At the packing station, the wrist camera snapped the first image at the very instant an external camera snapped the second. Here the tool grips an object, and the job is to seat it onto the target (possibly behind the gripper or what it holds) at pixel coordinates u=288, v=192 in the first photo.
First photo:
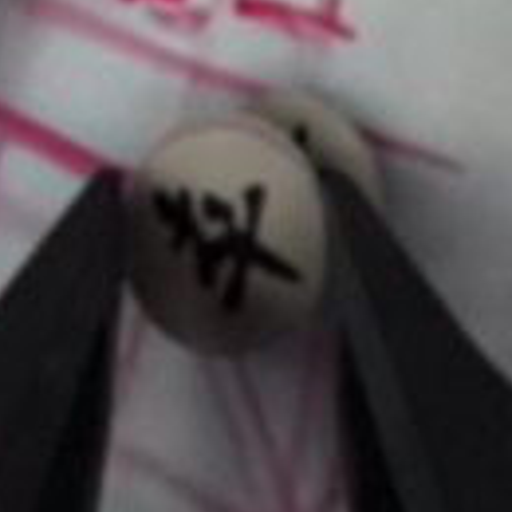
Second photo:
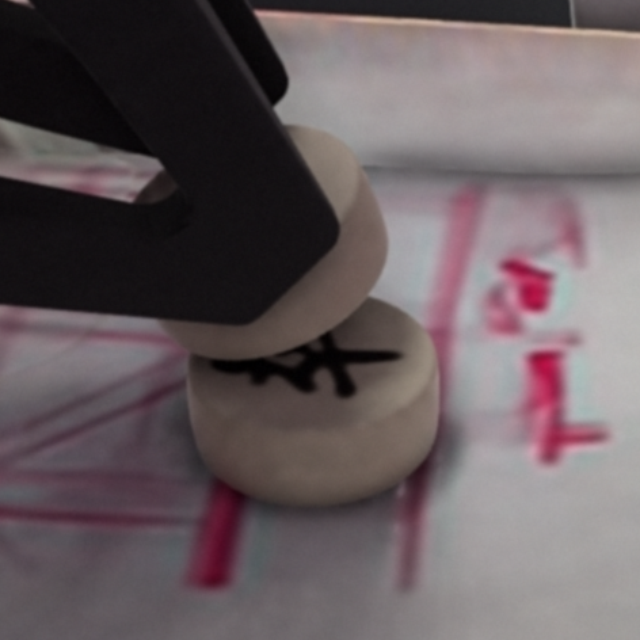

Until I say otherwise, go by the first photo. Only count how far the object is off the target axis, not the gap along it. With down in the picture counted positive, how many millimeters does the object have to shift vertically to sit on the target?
-2.2 mm
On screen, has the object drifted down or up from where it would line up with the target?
Down
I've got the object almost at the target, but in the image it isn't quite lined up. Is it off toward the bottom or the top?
bottom
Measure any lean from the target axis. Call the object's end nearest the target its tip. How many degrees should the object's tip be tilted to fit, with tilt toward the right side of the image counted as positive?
3°
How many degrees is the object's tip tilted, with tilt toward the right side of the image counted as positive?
-3°
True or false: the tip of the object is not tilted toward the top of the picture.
False
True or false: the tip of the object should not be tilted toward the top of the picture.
True
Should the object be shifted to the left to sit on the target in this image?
No
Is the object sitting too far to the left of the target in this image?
Yes
